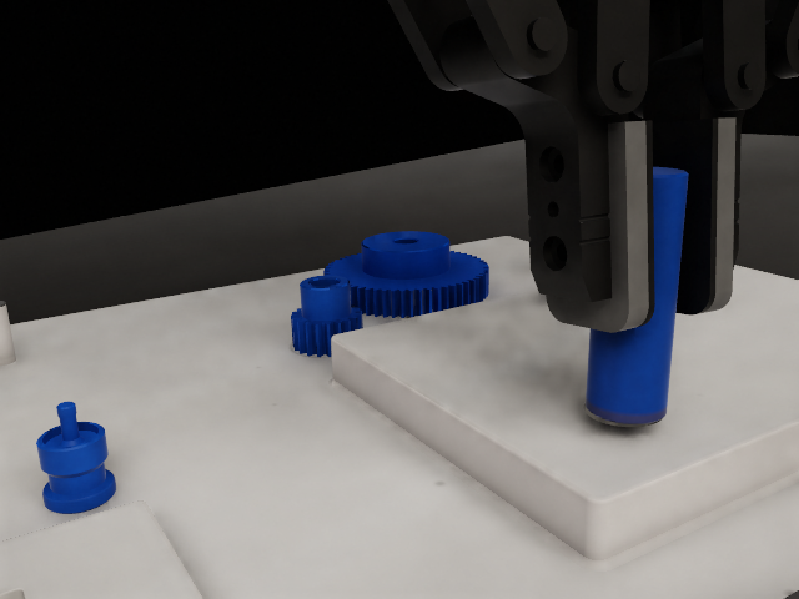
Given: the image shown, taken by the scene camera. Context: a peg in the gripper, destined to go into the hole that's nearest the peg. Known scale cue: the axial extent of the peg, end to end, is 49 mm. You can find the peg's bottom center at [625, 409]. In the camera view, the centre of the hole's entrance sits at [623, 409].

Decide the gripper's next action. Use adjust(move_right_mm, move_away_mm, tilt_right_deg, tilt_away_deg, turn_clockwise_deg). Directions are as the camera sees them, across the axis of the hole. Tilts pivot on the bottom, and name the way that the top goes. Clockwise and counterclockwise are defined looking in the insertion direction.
adjust(-0.4, 9.1, -1, -3, 0)
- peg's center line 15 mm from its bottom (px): [630, 340]
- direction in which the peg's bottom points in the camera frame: [0.00, 0.97, 0.26]
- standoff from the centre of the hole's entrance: 4 mm
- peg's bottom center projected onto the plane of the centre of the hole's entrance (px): [624, 427]
